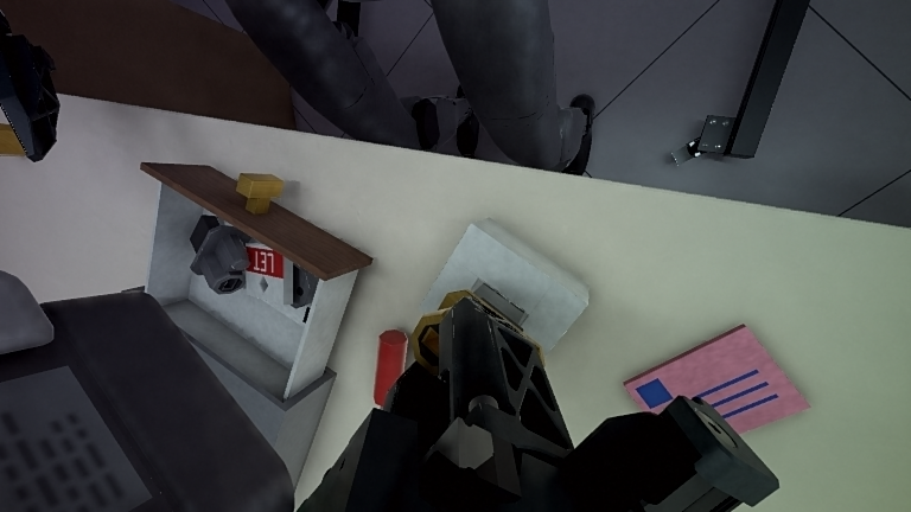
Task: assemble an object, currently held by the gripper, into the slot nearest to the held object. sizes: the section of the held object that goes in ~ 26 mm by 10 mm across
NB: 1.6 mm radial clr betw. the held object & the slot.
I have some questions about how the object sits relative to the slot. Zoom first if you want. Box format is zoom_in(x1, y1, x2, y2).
zoom_in(400, 260, 600, 460)
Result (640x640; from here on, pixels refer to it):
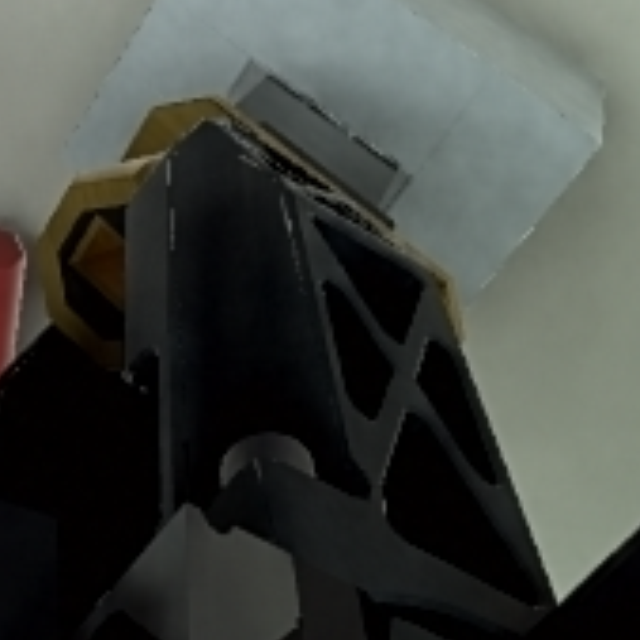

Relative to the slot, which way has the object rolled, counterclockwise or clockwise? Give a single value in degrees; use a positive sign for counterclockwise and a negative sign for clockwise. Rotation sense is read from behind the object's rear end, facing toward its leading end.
3

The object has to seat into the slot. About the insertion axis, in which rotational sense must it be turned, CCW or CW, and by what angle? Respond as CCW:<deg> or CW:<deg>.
CW:3

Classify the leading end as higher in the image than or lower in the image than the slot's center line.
lower

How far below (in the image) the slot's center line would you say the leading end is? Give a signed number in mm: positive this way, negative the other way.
4.8

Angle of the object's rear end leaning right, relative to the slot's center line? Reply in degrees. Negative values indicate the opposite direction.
-8

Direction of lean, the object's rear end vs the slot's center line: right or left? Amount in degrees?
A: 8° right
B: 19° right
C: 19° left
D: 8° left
D

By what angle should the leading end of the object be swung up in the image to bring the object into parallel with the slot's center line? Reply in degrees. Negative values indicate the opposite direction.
10

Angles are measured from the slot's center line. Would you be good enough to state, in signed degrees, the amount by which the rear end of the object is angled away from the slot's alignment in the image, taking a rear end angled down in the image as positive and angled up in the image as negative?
-10°
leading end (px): [313, 195]
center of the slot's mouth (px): [306, 151]
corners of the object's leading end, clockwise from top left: [263, 117], [401, 223], [364, 277], [231, 169]
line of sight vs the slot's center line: 23°
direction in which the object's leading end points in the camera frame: [0.47, 0.01, 0.88]
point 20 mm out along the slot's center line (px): [271, 195]
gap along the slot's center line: 5.9 mm
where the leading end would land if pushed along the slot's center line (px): [322, 182]
